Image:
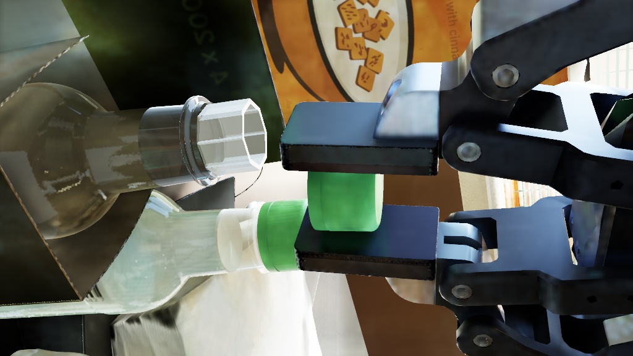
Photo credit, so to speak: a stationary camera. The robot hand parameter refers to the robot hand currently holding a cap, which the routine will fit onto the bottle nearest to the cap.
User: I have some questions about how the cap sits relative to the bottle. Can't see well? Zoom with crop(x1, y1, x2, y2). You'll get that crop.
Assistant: crop(150, 40, 460, 350)
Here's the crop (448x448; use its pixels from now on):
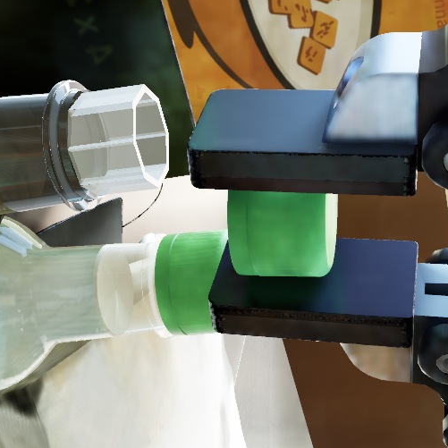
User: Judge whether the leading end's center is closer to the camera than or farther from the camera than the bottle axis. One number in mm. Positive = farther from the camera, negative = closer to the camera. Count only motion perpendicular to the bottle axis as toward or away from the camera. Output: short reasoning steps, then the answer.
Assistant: Leading end at x=241, y=206, bottle at x=152, y=136
Gap along the axis ≈ 17.5 mm
Pushed straight on, it lands at x=154, y=215
Its miss has a component of 7.8 px closer to the camera
Scale that way ≈ 1.81 px/mm
Offset = 7.8 / 1.81 = 4.3 mm
Answer: -4.3
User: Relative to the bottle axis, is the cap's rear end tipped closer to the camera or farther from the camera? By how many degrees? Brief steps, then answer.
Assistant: Leading end at x=241, y=206
10 mm back along its center line: x=294, y=207
If it were straight, that would be at x=293, y=200
The difference has a component of 0.6 px farther from the camera
At about 1.14 px/mm, that's 0.6 / 1.14 = 0.5 mm
Its rear end leans asin(0.5 / 10) = 3° that way, so its leading end points closer to the camera
Answer: 3 degrees farther
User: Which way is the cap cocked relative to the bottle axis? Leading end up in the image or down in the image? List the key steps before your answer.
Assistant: Leading end at x=241, y=206
10 mm back along its center line: x=294, y=207
If it were straight, that would be at x=293, y=200
The difference has a component of 7.0 px down in the image
At about 5.39 px/mm, that's 7.0 / 5.39 = 1.3 mm
Its rear end leans asin(1.3 / 10) = 7° that way, so its leading end points up in the image
Answer: Up
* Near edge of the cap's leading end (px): x=226, y=211
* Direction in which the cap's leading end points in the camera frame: [-0.98, -0.02, 0.20]
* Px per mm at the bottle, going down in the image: 5.1
